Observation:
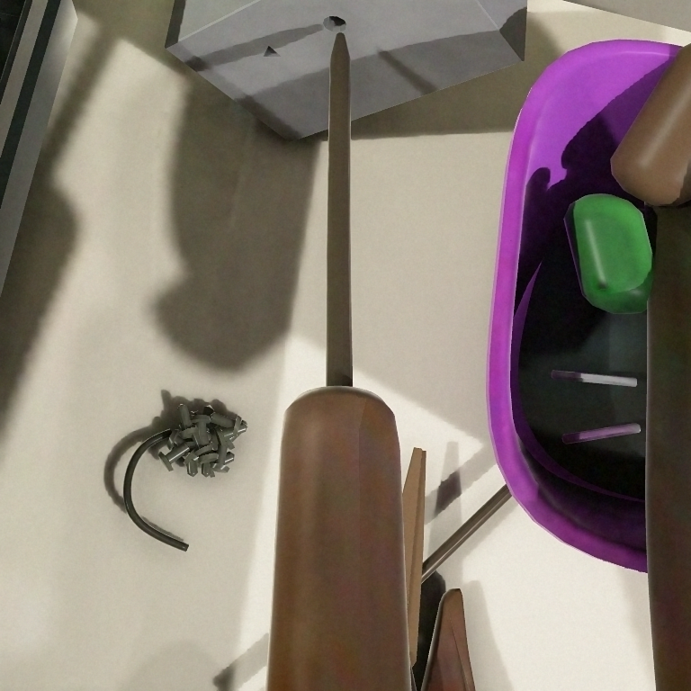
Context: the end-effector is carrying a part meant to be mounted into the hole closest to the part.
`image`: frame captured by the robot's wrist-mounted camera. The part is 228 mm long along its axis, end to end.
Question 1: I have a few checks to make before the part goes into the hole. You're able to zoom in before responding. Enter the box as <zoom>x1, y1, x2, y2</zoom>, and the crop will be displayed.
<zoom>280, 0, 440, 160</zoom>
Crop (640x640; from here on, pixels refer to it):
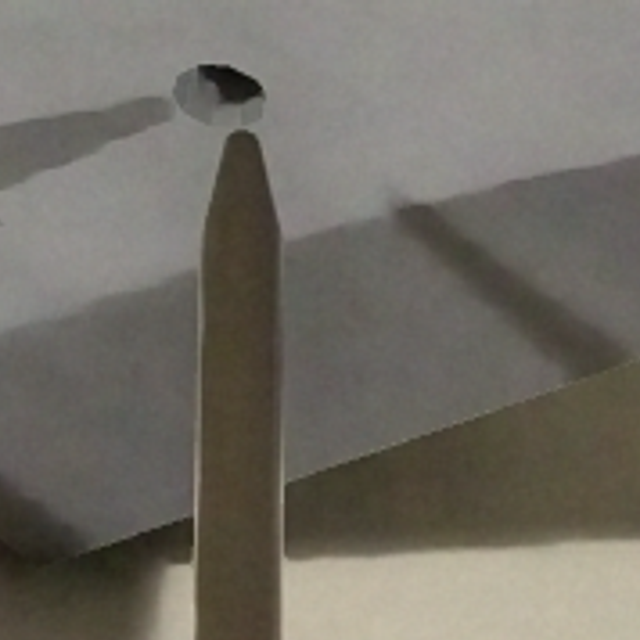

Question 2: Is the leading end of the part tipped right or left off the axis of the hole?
left

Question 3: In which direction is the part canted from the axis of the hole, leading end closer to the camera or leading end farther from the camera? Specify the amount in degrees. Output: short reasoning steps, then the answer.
If it were straight, the part would be seen about 51° from end-on
It's seen about 40° from end-on
Its tail end leans 51 - 40 = 11° closer to the camera, so its leading end points farther from the camera
So: 11 degrees farther

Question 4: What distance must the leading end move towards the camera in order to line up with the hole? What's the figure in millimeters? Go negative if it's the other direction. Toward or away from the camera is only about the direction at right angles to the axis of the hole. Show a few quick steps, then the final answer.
Leading end at (242, 144), hole at (220, 96)
Gap along the axis ≈ 6.0 mm
Pushed straight in, it lands at (252, 69)
Its miss has a component of 32.0 px closer to the camera
Scale that way ≈ 10.23 px/mm
Offset = 32.0 / 10.23 = 3.1 mm
So: -3.1
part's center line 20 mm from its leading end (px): (241, 362)
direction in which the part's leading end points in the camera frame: [0.00, -0.88, 0.48]
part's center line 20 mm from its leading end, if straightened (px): (206, 401)
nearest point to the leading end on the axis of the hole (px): (210, 170)
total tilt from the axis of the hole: 13 degrees
